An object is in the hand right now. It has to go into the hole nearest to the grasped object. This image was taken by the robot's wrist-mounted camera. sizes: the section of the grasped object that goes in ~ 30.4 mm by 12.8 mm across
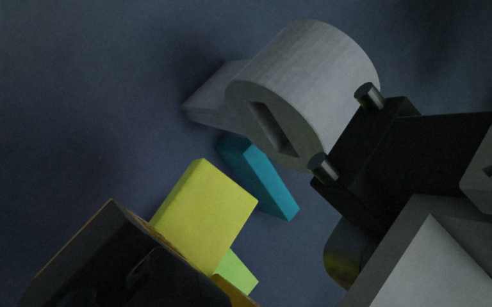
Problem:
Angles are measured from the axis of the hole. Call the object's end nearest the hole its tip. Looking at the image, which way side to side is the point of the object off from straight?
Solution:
Left
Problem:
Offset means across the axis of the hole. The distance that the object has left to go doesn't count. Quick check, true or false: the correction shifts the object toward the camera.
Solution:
False
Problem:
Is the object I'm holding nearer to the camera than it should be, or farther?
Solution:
It's nearer than it should be.
